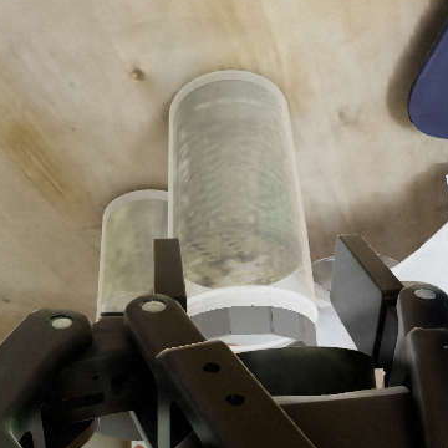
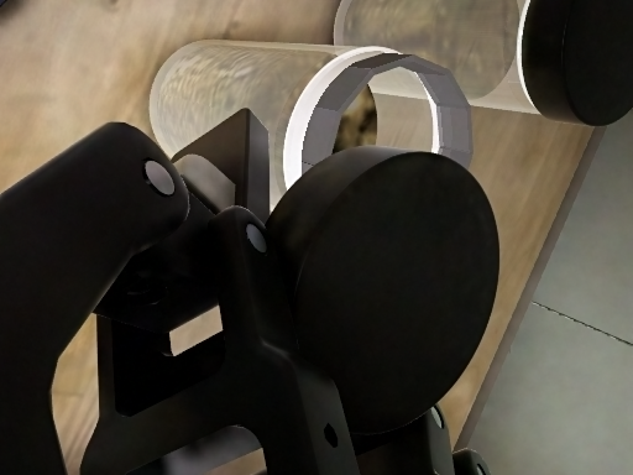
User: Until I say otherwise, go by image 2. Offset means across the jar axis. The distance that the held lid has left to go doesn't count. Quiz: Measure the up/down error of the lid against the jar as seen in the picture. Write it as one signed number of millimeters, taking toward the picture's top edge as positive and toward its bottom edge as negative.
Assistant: -26 mm

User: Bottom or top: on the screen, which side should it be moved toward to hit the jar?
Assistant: top

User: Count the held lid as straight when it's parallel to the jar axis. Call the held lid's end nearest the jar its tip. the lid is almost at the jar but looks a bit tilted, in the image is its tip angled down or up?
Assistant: its tip is angled down.

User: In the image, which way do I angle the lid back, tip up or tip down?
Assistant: Tip up

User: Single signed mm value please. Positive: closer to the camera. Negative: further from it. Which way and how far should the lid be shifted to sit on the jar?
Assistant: -14

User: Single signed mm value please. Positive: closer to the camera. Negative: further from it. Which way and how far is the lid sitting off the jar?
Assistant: 14

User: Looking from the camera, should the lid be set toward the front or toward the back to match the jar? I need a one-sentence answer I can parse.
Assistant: It should be set toward the back.
